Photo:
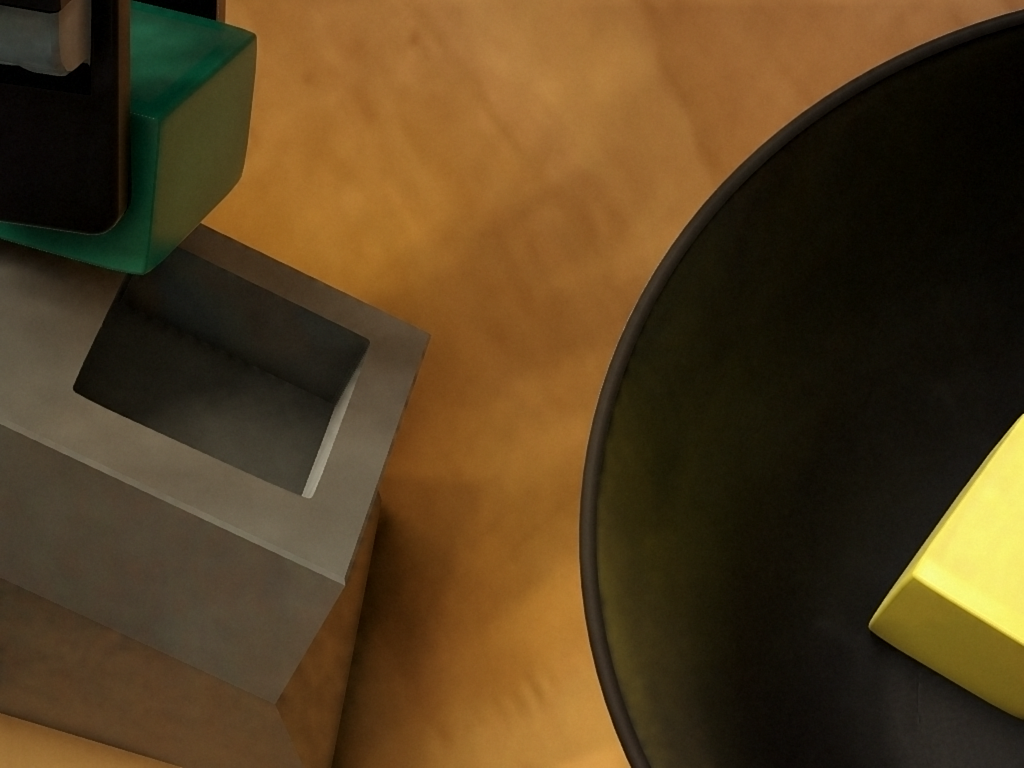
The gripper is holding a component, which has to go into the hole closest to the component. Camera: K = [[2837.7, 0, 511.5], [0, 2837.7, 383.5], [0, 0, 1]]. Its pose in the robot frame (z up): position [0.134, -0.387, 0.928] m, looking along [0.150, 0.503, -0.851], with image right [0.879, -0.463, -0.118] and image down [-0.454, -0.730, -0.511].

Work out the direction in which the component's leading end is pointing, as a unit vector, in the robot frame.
[-0.42, -0.29, -0.86]
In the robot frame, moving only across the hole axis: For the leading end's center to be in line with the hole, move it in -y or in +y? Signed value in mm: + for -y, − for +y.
27.6
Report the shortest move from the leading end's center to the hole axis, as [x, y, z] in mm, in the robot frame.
[10.0, -27.6, -7.1]
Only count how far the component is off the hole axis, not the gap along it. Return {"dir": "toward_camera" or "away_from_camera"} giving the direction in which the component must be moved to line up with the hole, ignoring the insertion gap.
{"dir": "toward_camera"}
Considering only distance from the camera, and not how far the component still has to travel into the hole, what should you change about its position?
Move it closer to the camera
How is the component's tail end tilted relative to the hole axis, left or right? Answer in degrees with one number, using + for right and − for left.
-18
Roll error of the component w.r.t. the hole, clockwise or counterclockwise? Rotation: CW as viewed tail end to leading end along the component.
Clockwise
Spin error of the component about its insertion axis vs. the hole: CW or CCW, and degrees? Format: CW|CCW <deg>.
CW 11
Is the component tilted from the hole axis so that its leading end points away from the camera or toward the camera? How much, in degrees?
Toward, 7°
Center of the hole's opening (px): [226, 363]
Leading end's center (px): [90, 198]
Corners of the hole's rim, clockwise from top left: [147, 231], [372, 339], [310, 504], [67, 389]
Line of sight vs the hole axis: 50°
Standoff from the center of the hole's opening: 6.6 mm
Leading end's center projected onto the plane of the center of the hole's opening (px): [75, 231]
